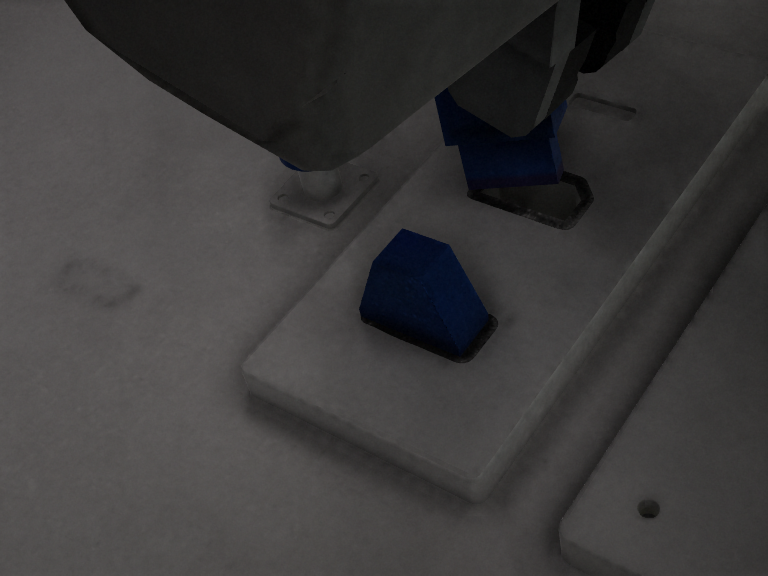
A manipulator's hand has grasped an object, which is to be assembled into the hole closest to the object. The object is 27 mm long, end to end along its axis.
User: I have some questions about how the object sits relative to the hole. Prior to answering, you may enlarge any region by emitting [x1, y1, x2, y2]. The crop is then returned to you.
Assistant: [420, 90, 620, 290]
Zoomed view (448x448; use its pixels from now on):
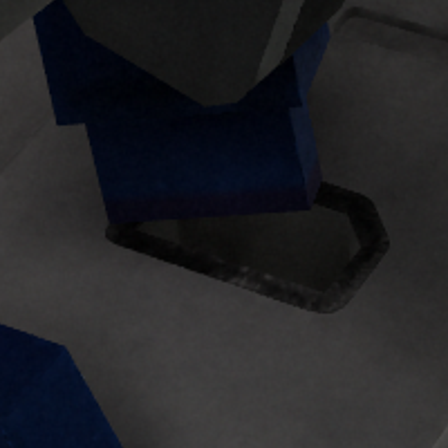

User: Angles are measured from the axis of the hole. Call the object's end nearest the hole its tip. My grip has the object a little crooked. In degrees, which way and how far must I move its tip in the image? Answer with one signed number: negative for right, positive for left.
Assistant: 4°

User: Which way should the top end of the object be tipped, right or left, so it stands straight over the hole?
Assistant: It should be tipped right.

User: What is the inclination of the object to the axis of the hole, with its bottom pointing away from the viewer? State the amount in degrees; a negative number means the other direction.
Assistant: -14

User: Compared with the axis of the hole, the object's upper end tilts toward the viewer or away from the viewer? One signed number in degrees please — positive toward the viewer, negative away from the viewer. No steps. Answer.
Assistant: -14

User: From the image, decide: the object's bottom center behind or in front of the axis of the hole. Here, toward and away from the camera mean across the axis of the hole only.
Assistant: Behind

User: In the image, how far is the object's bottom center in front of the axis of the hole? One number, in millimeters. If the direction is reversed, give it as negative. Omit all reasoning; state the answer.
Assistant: -1.6
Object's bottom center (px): (218, 195)
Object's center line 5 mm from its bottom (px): (207, 144)
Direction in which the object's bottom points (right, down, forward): [0.24, 0.82, 0.53]
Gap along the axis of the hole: 2.6 mm
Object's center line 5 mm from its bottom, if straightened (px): (213, 151)
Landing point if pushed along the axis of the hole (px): (221, 217)
